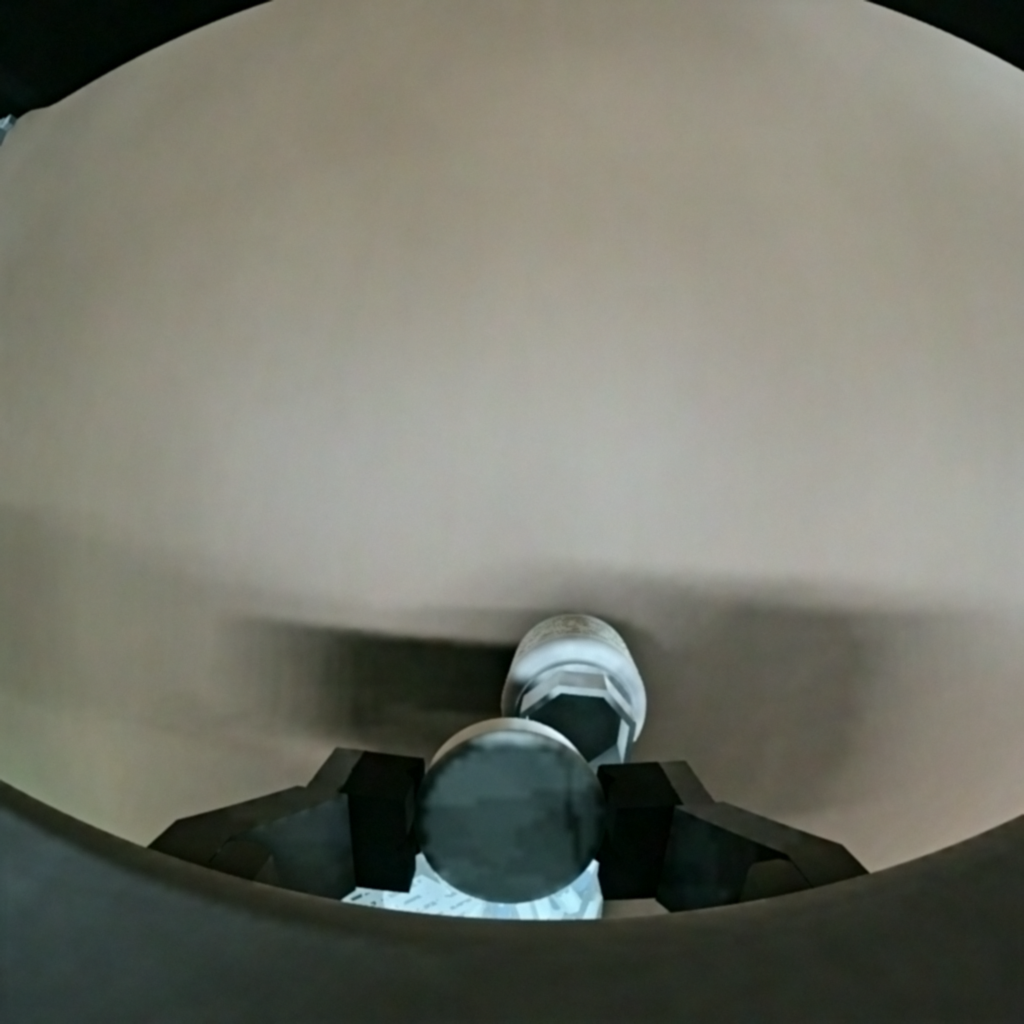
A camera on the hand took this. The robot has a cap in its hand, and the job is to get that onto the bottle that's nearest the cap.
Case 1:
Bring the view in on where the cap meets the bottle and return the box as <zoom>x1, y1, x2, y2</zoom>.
<zoom>320, 530, 710, 920</zoom>
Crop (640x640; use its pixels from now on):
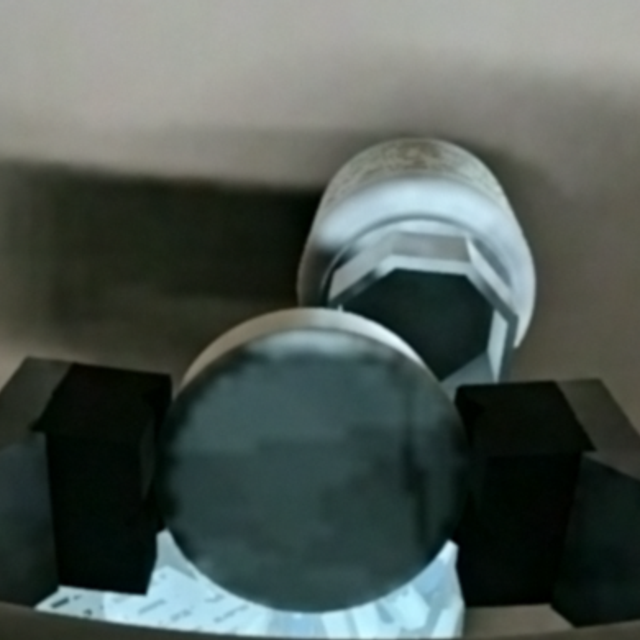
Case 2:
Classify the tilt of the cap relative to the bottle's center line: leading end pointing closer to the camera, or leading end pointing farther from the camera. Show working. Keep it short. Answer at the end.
If it were straight, the cap would be seen about 31° from end-on
It's seen about 17° from end-on
Its back end leans 31 - 17 = 14° closer to the camera, so its leading end points farther from the camera
Final answer: Farther
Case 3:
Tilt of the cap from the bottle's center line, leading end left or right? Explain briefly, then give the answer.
Leading end at (308, 439)
10 mm back along its center line: (311, 468)
If it were straight, that would be at (297, 488)
The difference has a component of 12.6 px right
At about 10.46 px/mm, that's 12.6 / 10.46 = 1.2 mm
Its back end leans asin(1.2 / 10) = 7° that way, so its leading end points left
Final answer: Left
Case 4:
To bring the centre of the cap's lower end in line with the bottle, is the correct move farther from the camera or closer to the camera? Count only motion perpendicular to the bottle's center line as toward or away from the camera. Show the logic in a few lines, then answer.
Leading end at (308, 439), bottle at (419, 347)
Gap along the axis ≈ 13.1 mm
Pushed straight on, it lands at (319, 386)
Its miss has a component of 46.7 px farther from the camera
Scale that way ≈ 7.36 px/mm
Offset = 46.7 / 7.36 = 6.3 mm
Final answer: Closer
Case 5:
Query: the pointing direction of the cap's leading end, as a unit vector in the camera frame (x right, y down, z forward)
[-0.04, 0.24, 0.97]
